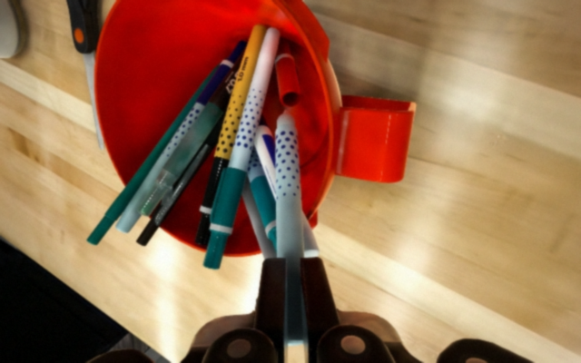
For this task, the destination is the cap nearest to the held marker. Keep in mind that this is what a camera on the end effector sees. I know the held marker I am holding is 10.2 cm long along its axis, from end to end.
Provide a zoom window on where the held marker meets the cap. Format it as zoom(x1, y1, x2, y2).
zoom(230, 60, 350, 180)
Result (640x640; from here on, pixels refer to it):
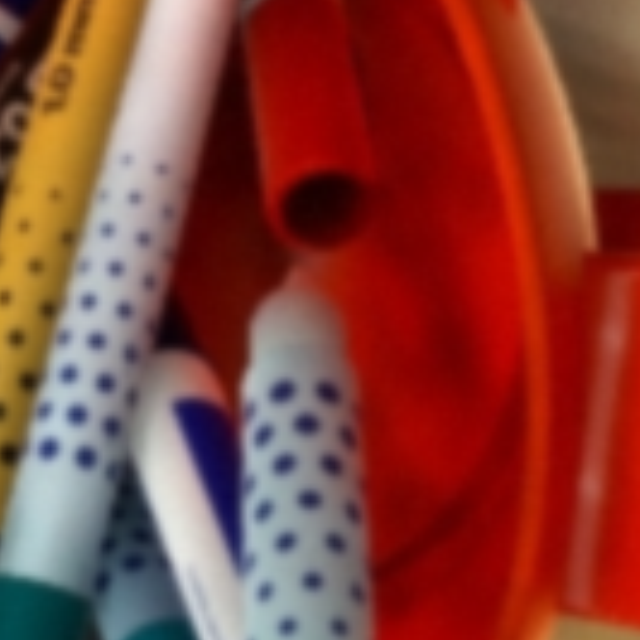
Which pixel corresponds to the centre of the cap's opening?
(326, 209)
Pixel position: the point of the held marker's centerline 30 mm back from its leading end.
(305, 519)
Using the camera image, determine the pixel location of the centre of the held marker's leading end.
(296, 269)
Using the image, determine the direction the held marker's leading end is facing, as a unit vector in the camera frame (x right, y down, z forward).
[-0.03, -0.81, 0.59]
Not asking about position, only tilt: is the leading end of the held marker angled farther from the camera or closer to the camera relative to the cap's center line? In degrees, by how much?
Farther, 1°
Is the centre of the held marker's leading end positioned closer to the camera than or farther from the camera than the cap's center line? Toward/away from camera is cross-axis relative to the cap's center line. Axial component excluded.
Closer
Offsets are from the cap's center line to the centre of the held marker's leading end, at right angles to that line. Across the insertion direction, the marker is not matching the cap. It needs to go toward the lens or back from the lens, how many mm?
Back from the lens, 6 mm.
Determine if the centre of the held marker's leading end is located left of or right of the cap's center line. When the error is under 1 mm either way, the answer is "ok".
Left
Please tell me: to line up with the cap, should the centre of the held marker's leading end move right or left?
Right
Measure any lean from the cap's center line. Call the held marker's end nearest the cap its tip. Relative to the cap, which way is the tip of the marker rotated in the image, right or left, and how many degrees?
Right, 4 degrees
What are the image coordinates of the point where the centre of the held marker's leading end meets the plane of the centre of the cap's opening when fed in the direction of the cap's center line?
(281, 164)
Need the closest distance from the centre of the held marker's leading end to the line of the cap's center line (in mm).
7 mm
